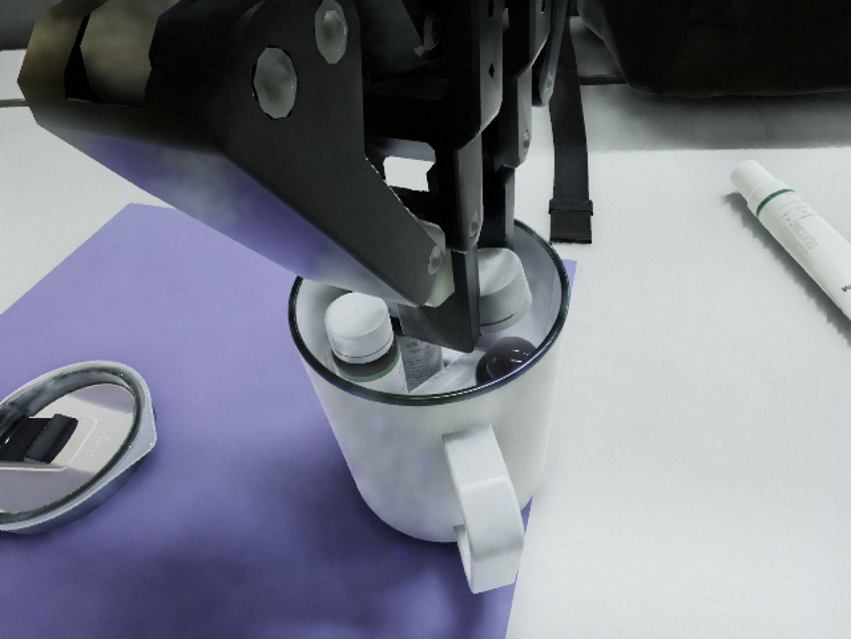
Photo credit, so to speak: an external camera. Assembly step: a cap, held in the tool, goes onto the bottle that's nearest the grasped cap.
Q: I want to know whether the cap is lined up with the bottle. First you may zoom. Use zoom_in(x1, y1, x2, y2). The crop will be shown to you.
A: zoom_in(370, 220, 560, 410)
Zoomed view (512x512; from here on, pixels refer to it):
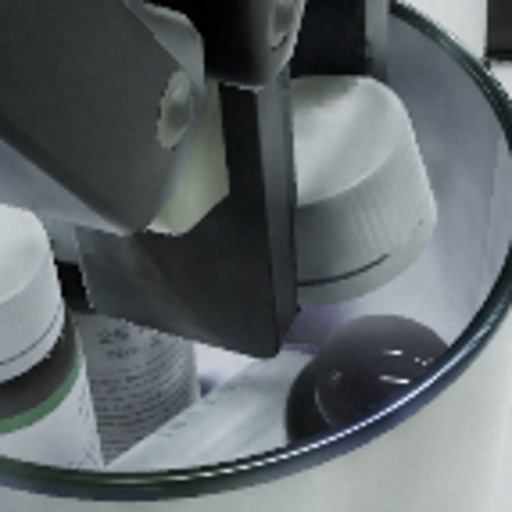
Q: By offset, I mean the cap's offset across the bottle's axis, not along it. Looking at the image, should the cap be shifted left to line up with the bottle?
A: No
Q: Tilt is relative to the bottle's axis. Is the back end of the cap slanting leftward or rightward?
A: It slants leftward.
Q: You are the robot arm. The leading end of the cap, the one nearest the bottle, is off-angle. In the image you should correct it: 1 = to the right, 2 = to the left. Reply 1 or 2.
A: 2
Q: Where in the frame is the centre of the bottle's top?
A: (384, 366)
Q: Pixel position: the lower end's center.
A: (333, 234)
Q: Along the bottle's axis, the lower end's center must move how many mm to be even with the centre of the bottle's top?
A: 22 mm
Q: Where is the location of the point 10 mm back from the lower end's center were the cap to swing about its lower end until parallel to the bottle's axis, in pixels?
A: (333, 164)
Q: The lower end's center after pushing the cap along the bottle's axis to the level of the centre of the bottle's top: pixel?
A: (333, 366)
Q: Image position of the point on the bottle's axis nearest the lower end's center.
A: (390, 233)
